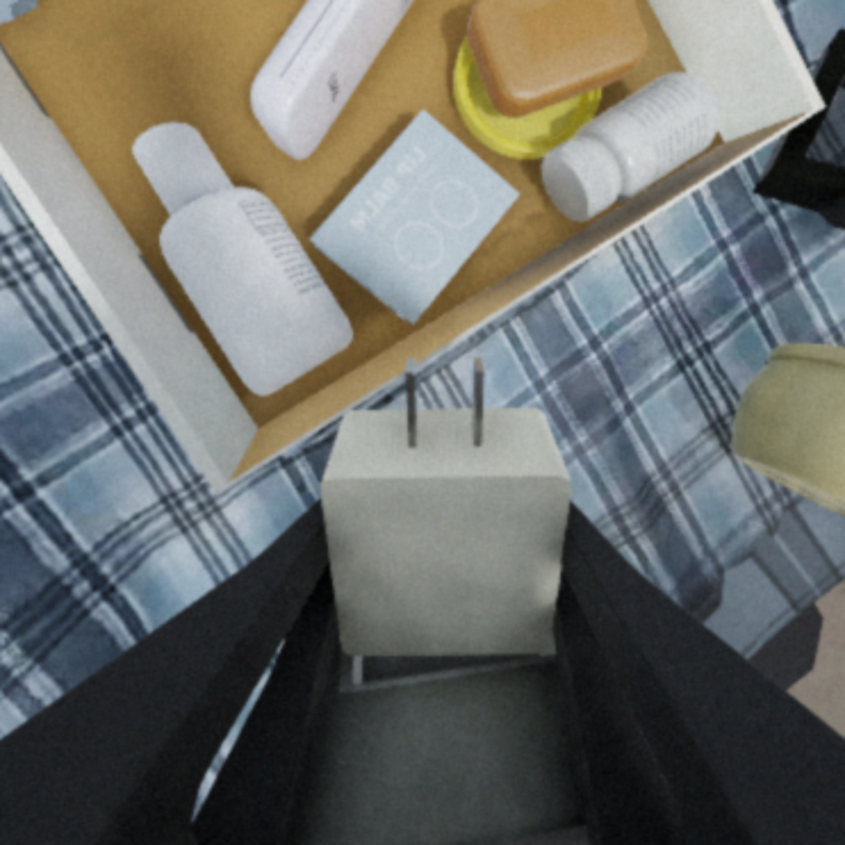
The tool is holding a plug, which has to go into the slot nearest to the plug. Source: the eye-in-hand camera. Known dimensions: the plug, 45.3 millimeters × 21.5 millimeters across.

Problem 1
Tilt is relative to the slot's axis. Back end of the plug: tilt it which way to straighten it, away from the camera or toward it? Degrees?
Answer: Away from the camera, 2°
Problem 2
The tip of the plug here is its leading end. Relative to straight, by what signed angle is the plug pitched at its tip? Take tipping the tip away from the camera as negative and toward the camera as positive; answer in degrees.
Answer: -2°
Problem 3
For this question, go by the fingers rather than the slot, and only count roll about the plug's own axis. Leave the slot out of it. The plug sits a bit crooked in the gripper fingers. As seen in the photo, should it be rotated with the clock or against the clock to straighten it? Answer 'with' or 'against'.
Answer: with
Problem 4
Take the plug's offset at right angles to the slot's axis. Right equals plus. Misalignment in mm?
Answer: -2.0 mm
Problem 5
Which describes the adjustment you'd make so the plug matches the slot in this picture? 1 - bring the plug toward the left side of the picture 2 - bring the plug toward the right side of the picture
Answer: 2
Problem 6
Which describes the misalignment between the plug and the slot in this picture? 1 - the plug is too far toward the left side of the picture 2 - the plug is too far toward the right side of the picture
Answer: 1
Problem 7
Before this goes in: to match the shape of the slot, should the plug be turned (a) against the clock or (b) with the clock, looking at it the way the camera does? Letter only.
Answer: a
